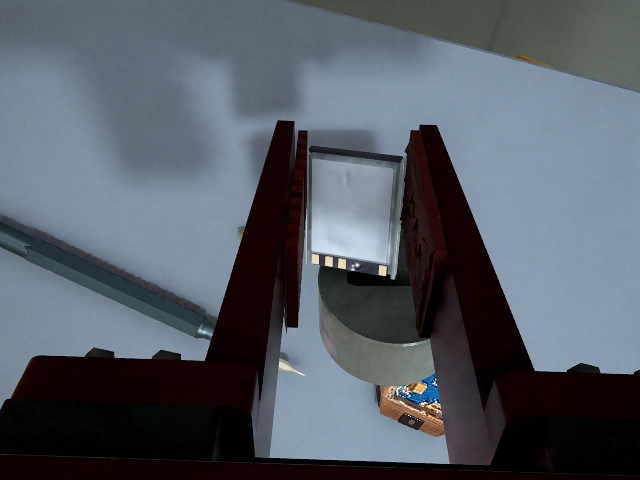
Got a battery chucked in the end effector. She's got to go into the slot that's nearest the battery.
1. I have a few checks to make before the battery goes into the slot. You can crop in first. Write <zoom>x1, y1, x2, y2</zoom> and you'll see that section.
<zoom>170, 30, 490, 350</zoom>
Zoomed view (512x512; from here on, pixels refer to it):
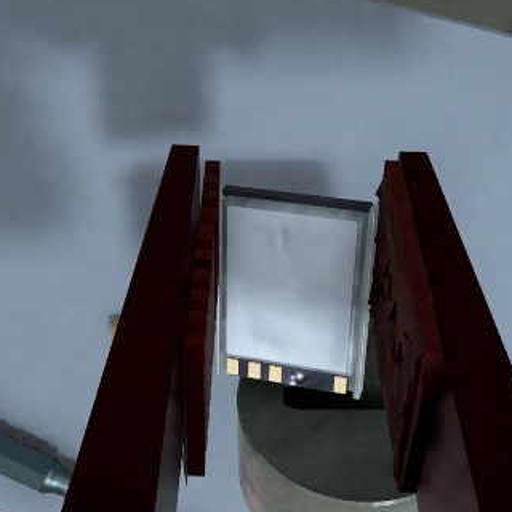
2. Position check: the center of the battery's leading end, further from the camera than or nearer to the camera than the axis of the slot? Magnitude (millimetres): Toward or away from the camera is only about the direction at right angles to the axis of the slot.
Nearer, 3 mm
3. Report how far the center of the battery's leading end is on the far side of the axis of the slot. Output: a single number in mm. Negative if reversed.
-3
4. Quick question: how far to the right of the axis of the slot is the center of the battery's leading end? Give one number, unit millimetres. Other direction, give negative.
-11
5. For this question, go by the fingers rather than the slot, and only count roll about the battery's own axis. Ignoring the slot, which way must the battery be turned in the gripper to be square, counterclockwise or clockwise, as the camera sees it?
It must be turned counterclockwise in the gripper.
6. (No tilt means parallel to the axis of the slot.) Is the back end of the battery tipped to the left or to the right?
left
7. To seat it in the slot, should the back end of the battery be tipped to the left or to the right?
right
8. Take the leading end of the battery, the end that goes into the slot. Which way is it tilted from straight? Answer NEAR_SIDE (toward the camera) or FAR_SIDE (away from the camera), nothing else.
NEAR_SIDE
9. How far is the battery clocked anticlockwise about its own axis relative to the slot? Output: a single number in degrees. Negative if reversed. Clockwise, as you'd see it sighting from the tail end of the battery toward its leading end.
-17
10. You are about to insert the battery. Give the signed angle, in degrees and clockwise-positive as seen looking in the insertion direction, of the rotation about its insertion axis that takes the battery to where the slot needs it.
-17°
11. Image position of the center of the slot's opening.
(358, 396)
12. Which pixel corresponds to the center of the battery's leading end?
(287, 383)
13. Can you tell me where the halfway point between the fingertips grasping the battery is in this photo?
(295, 219)
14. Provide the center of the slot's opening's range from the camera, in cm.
15.5 cm
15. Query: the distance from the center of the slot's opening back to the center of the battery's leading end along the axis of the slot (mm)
6 mm
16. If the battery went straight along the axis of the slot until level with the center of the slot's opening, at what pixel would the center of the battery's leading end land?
(286, 405)
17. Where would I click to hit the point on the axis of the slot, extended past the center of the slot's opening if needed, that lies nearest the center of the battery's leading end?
(361, 374)
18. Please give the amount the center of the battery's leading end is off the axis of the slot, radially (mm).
12 mm
